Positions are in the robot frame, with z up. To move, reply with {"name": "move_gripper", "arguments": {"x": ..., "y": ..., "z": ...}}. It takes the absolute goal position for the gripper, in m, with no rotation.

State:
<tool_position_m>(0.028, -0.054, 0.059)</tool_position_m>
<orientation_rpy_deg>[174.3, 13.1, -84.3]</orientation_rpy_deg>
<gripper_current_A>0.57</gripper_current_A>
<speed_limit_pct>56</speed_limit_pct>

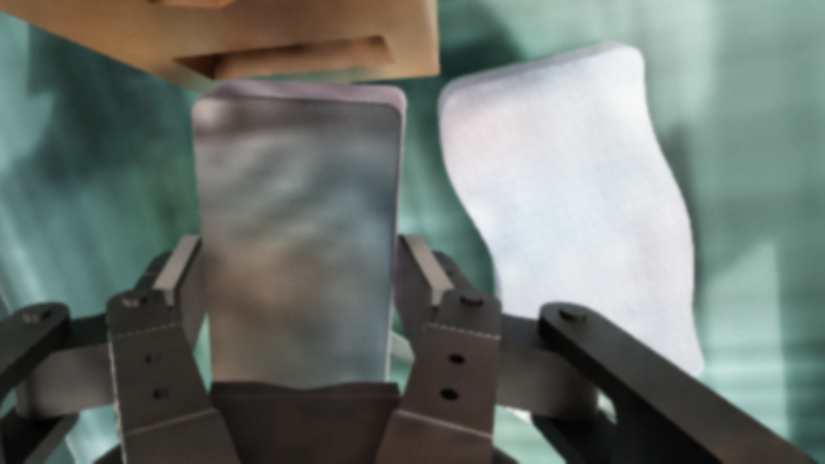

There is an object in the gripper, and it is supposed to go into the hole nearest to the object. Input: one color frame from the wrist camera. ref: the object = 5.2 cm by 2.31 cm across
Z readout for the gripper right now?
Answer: 0.059
